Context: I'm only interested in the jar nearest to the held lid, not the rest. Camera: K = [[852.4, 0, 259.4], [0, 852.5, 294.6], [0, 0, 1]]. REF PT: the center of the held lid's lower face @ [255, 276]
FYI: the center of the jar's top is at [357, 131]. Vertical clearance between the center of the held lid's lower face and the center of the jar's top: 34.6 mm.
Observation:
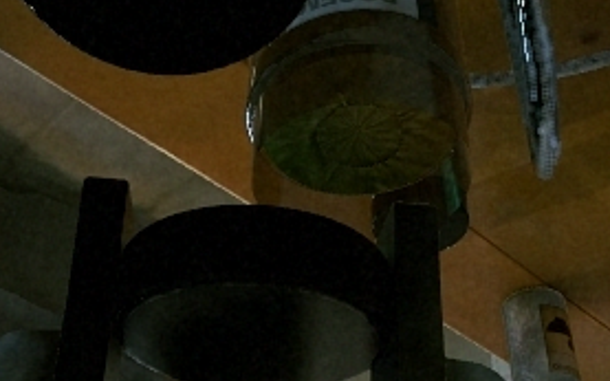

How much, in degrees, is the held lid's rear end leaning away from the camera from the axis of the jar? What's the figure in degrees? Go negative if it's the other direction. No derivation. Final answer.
6
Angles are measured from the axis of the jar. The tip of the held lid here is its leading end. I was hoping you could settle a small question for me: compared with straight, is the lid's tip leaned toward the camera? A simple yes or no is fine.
Yes
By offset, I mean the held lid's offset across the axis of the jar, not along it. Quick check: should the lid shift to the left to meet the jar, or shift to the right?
It should shift to the right.
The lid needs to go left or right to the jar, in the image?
Right
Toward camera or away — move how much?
1.2 mm away from the camera.
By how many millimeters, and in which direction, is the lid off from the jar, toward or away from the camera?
1.2 mm toward the camera
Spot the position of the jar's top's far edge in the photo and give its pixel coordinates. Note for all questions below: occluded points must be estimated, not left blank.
[353, 195]
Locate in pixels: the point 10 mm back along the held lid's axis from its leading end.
[252, 330]
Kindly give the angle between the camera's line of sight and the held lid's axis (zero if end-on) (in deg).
62 degrees
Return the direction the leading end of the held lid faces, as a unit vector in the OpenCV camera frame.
[0.04, -0.89, 0.46]
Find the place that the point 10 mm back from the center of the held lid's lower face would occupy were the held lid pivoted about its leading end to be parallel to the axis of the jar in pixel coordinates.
[252, 327]
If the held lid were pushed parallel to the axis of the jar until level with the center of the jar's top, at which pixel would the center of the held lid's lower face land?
[262, 127]
